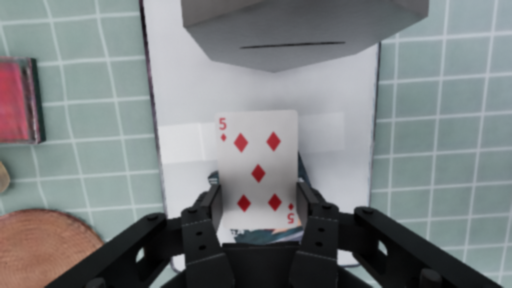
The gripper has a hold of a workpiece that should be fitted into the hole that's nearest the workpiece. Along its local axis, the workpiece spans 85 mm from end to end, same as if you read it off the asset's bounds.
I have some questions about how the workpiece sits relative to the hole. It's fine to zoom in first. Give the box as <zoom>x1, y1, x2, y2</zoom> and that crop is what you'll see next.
<zoom>140, 0, 410, 270</zoom>
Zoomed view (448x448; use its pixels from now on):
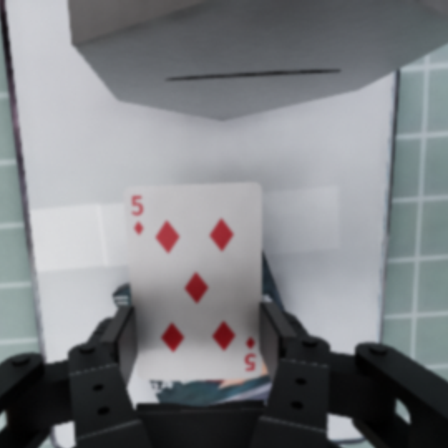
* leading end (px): [192, 184]
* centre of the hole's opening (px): [253, 74]
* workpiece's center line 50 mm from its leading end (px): [196, 303]
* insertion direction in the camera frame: [-0.05, -0.99, -0.16]
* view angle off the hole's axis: 75°
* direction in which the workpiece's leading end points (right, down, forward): [-0.03, -0.98, -0.18]
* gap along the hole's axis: 3.46 cm
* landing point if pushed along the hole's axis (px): [188, 92]
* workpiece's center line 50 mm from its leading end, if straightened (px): [198, 304]
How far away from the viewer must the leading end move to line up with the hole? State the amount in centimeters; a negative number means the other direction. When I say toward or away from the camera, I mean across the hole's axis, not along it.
-1.70
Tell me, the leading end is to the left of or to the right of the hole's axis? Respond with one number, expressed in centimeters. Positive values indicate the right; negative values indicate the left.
-2.31
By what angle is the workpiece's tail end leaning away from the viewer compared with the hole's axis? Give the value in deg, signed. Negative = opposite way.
+1
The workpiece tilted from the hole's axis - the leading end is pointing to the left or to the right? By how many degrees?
right, 1°
